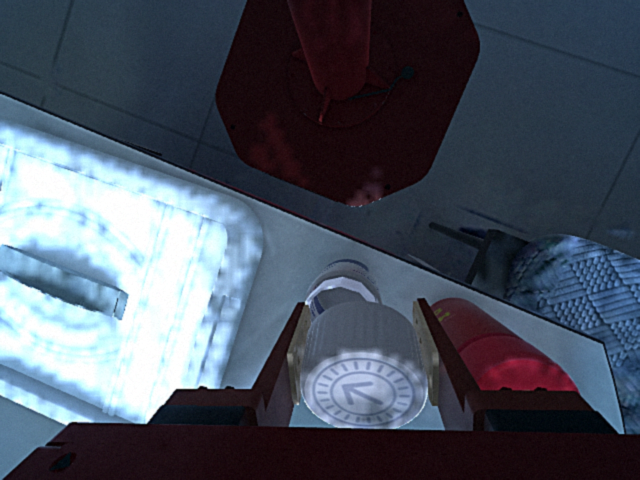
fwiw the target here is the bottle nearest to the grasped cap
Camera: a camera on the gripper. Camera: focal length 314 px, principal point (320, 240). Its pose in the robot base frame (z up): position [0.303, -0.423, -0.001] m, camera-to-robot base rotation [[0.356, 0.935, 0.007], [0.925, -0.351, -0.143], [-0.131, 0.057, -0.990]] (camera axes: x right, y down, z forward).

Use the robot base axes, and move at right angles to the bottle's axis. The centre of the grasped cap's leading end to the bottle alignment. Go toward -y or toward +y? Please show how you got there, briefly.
Move to the right ≈ -11.1 mm, along [0.45, 0.89, 0.00]
Move away from the viewer ≈ 0.5 mm, along [0.89, -0.45, 0.00]
y: -11.1 × 0.89 + 0.5 × -0.45 = -10.1 mm
Answer: -y

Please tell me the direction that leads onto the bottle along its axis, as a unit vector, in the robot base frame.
[0.00, 0.00, -1.00]

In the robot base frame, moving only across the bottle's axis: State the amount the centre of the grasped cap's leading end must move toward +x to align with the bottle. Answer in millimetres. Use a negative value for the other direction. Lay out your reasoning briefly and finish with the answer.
Move to the right ≈ -11.1 mm, along [0.45, 0.89, 0.00]
Move away from the viewer ≈ 0.5 mm, along [0.89, -0.45, 0.00]
x: -11.1 × 0.45 + 0.5 × 0.89 = -4.6 mm
Answer: -4.6

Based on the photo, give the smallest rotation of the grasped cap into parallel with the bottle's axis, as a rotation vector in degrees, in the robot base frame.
[-7, -22, 0]

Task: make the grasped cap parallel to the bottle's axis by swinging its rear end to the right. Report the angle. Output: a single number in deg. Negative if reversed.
-3

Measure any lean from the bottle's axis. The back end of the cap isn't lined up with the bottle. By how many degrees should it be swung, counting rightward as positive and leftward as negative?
-3°

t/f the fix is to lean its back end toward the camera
true

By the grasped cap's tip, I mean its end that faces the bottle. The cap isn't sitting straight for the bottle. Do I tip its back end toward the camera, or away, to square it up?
Toward

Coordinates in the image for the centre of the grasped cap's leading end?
(361, 344)

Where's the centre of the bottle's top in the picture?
(339, 324)

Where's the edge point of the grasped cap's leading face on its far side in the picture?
(355, 382)

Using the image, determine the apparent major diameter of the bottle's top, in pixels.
81

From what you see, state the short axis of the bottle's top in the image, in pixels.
77

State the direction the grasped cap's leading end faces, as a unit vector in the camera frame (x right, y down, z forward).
[0.10, -0.45, 0.89]

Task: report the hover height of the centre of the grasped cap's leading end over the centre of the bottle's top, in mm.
23.7

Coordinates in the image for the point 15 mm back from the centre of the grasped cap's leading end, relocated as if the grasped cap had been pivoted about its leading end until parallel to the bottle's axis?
(361, 360)

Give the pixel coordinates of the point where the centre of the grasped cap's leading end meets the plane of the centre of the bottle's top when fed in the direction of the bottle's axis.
(361, 326)

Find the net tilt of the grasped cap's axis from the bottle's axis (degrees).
24
